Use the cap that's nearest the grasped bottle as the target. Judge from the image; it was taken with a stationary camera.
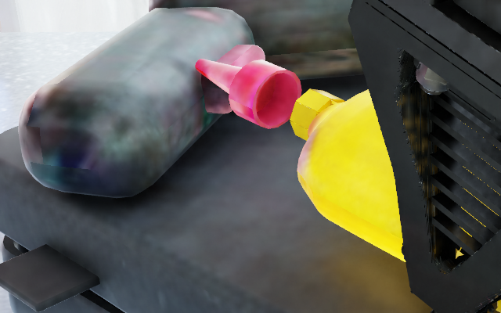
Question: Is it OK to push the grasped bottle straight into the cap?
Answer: Yes. It's lined up and straight, so slide it straight in.
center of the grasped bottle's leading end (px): (309, 112)
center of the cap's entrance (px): (276, 99)
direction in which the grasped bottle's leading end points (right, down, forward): [-0.63, -0.35, 0.69]
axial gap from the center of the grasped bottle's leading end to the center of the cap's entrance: 14.5 mm
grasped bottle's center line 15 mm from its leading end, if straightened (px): (344, 129)
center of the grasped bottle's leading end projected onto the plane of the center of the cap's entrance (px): (277, 97)
